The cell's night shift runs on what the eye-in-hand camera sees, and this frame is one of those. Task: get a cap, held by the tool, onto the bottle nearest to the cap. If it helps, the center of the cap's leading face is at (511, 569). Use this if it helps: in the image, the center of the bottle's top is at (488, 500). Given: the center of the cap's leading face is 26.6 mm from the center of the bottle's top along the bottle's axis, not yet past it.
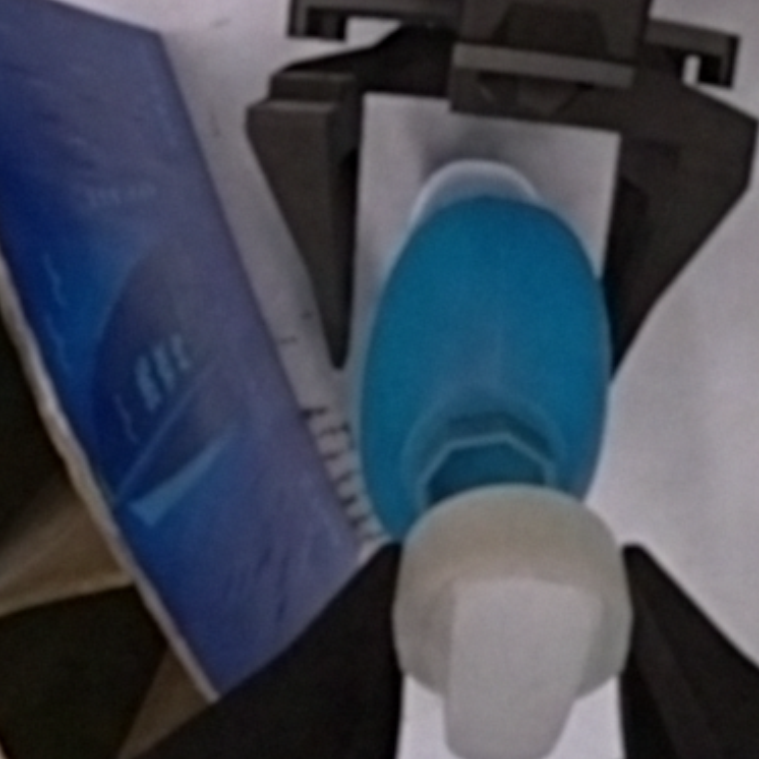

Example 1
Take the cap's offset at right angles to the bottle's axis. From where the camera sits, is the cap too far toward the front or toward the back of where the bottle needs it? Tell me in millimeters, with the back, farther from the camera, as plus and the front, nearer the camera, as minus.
-2.5 mm

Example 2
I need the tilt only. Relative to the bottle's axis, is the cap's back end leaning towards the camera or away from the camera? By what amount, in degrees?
12° away

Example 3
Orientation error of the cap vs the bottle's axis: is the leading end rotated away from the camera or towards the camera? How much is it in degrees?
12° towards

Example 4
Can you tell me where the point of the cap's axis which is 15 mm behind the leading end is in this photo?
(511, 650)

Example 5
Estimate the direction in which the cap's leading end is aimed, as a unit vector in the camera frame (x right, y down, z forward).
[0.01, -0.52, 0.86]

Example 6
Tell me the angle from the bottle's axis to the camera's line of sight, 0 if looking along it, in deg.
28

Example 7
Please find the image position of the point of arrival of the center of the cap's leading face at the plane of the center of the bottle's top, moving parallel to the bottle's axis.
(500, 486)

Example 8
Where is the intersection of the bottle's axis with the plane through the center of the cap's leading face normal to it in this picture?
(497, 585)
